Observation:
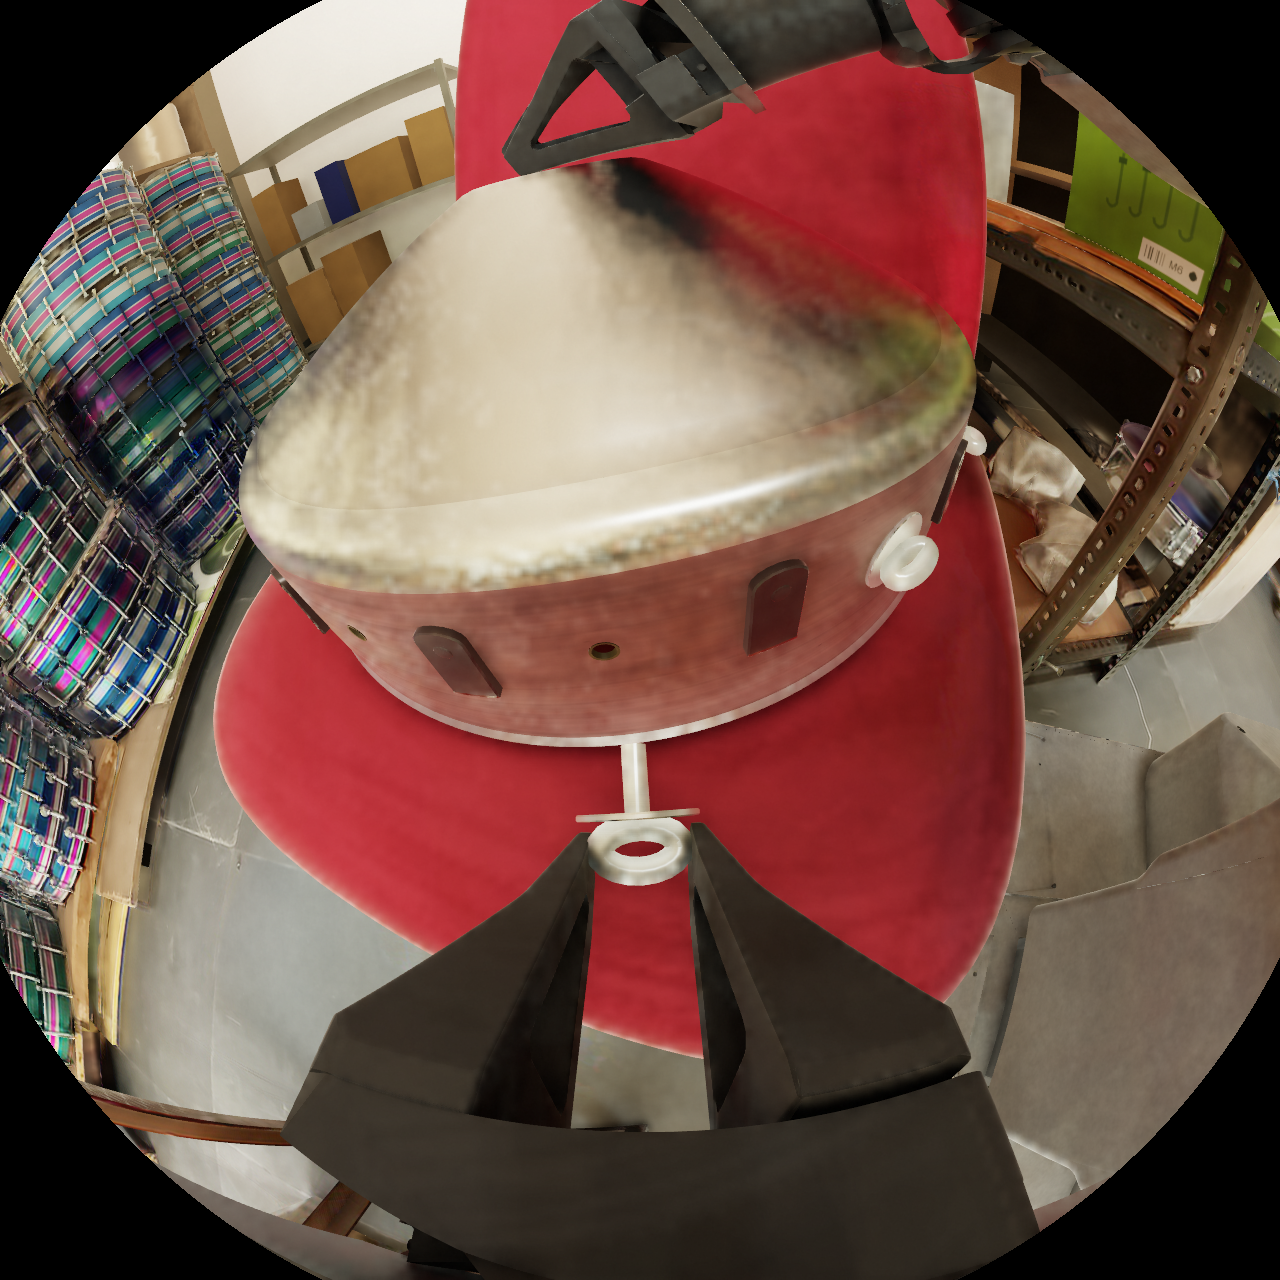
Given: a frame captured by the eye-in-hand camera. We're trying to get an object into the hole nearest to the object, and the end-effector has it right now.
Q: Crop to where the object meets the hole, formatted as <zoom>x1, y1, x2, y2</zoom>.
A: <zoom>380, 520, 750, 890</zoom>
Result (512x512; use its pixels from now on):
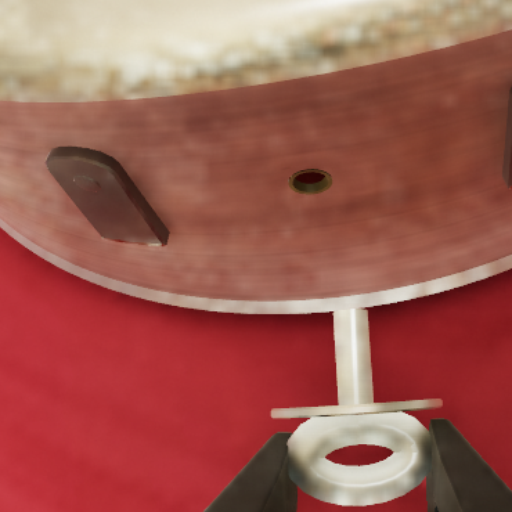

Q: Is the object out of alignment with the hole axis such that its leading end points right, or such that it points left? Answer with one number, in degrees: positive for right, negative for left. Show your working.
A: Leading end at (350, 311)
30 mm back along its center line: (362, 495)
If it were straight, that would be at (367, 495)
The difference has a component of 3.6 px left
At about 6.59 px/mm, that's 3.6 / 6.59 = 0.5 mm
Its tail end leans asin(0.5 / 30) = 1° that way, so its leading end points right
Final answer: 1

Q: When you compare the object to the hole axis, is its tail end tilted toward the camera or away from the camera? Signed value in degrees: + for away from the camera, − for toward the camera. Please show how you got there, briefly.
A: If it were straight, the object would be seen about 68° from end-on
It's seen about 82° from end-on
Its tail end leans 82 - 68 = 14° away from the camera, so its leading end points toward the camera
Final answer: 14

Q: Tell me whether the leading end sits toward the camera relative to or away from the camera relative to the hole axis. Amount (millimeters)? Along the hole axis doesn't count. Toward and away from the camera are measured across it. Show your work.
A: Leading end at (350, 311), hole at (310, 183)
Gap along the axis ≈ 25.0 mm
Pushed straight in, it lands at (339, 182)
Its miss has a component of 1.8 px away from the camera
Scale that way ≈ 3.02 px/mm
Offset = 1.8 / 3.02 = 0.6 mm
Final answer: 0.6 mm away

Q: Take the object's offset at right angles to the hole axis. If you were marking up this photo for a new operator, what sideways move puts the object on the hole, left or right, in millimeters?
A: Left, 5.1 mm

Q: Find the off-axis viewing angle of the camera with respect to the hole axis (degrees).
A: 57

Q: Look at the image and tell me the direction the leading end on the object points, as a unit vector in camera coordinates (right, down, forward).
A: [-0.06, -0.94, 0.34]

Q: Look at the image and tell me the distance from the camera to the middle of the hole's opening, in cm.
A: 12.2 cm

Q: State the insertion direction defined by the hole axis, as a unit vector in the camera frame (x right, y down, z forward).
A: [-0.09, -0.82, 0.56]
